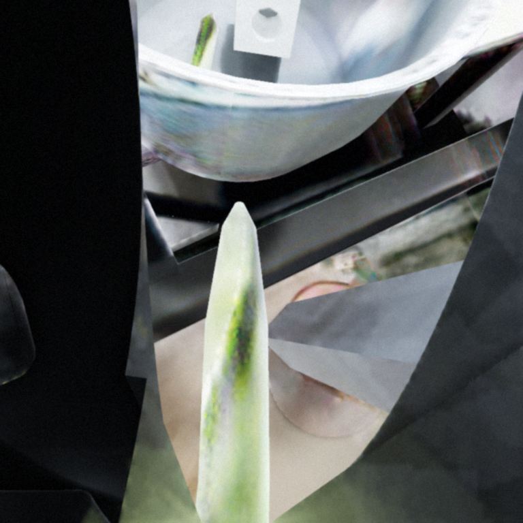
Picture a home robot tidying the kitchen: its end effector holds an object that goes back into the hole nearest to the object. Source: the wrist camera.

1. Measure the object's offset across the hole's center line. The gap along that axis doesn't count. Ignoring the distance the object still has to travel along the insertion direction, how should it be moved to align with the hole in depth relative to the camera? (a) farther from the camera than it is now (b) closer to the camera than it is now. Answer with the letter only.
b
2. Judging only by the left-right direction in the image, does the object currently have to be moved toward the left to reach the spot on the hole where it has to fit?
No
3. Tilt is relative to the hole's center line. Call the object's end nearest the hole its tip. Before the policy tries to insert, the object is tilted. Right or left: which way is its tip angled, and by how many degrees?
Left, 4 degrees
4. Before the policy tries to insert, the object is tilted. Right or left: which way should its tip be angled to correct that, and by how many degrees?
Right, 4 degrees
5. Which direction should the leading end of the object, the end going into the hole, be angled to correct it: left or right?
right
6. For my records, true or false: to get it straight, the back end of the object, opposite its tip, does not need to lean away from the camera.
False
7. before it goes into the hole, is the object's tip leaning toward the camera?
no
